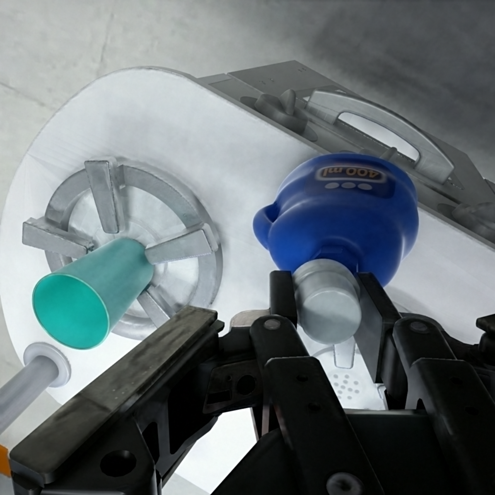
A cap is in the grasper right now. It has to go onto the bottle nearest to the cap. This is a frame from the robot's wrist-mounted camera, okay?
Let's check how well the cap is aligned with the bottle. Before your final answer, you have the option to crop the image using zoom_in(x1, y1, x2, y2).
zoom_in(250, 240, 390, 380)
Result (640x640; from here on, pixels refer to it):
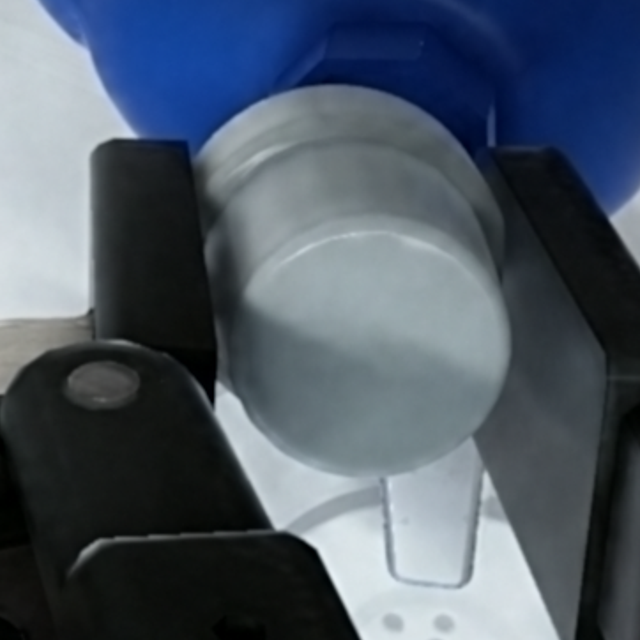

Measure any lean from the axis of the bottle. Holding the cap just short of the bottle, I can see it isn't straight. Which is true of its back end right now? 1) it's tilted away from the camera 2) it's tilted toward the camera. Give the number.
2

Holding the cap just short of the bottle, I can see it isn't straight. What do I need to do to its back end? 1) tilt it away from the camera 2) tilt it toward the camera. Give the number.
1

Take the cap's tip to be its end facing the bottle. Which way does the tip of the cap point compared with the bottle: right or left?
Left

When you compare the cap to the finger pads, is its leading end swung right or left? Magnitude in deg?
right, 2 degrees

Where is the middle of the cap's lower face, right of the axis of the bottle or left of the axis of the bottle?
left

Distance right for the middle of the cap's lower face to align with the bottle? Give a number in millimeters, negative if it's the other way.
2

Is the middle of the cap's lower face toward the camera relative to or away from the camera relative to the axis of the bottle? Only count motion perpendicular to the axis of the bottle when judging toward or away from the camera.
away

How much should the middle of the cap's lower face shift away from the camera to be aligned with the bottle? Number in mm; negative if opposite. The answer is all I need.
-1
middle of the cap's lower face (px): (328,238)
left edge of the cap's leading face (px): (171,205)
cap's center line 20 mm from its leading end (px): (361,332)
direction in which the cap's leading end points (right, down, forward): [0.04, -0.24, 0.97]
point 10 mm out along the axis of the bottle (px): (360,216)
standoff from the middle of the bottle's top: 13 mm
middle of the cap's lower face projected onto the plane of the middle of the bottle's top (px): (348,166)
